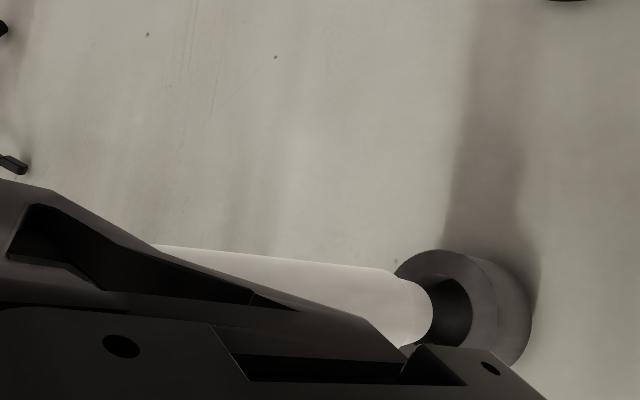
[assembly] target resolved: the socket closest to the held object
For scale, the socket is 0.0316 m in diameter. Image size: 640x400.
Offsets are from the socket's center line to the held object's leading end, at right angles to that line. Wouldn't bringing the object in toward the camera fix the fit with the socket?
Yes
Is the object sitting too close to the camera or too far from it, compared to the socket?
Too far
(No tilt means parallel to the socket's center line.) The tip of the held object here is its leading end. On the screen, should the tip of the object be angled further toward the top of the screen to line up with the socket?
No
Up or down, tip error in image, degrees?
Up 3°
